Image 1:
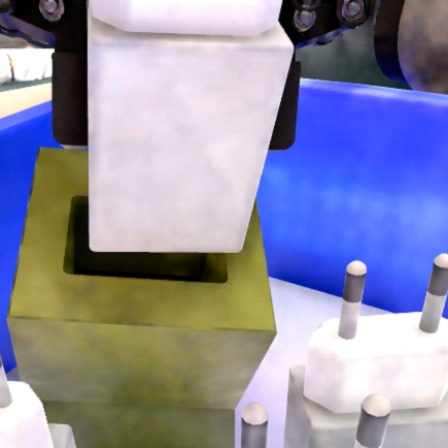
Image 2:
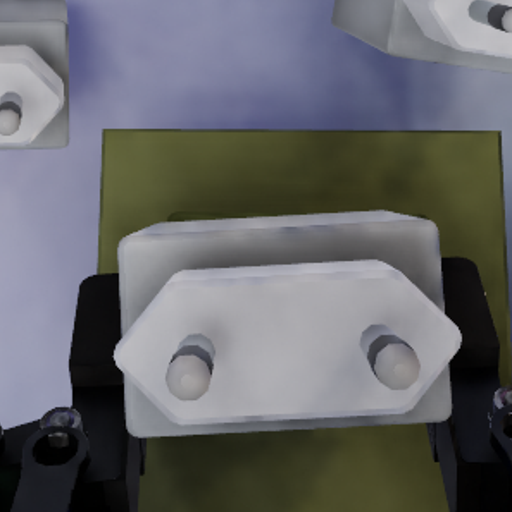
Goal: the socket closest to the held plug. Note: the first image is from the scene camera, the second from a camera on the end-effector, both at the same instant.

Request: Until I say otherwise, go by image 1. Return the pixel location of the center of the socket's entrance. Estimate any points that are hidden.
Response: x=146, y=237
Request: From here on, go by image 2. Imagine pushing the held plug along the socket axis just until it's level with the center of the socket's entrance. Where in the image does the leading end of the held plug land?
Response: x=275, y=295
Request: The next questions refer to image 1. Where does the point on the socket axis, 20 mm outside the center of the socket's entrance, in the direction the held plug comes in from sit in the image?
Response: x=154, y=180
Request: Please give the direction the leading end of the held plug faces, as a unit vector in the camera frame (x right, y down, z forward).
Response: [-0.06, 0.69, 0.72]
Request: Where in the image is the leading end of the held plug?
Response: x=162, y=223
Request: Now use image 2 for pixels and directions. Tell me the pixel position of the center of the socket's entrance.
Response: x=298, y=301
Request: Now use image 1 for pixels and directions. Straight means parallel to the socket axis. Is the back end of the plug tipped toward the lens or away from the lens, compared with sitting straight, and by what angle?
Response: Away from the lens, 8°
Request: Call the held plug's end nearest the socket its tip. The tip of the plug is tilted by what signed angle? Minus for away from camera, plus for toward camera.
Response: +8°
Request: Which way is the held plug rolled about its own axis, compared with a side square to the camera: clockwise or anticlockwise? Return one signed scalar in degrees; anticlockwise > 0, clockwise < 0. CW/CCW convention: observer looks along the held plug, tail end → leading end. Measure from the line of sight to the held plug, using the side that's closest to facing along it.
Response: 9
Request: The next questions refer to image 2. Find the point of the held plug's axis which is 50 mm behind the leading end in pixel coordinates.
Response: x=283, y=329
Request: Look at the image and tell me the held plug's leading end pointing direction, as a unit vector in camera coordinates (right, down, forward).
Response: [0.03, 0.13, 0.99]
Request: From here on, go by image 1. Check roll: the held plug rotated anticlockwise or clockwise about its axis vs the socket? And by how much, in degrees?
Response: Anticlockwise, 4°
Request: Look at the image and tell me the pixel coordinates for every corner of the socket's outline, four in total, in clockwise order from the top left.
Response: x=71, y=194, x=220, y=205, x=228, y=283, x=62, y=273
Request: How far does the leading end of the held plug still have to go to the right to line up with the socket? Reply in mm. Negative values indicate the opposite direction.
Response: -3.6
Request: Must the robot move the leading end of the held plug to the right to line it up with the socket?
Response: No
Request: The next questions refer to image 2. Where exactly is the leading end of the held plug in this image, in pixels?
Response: x=275, y=292
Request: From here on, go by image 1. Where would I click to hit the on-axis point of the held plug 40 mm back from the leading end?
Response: x=180, y=66
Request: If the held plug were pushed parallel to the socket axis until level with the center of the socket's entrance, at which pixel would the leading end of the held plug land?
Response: x=159, y=240
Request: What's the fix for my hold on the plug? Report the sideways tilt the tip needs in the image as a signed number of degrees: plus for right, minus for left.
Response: -2°
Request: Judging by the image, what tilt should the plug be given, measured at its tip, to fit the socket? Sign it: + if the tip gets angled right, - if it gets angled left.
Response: -2°
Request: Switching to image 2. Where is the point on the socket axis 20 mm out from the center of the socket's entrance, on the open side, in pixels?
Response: x=300, y=292
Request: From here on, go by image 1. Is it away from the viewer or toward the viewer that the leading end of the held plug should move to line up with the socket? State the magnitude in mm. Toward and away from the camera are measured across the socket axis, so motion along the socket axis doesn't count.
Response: Away, 0.5 mm
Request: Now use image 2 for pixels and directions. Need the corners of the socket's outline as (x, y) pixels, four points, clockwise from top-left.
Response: x=166, y=211, x=430, y=214, x=436, y=395, x=162, y=391
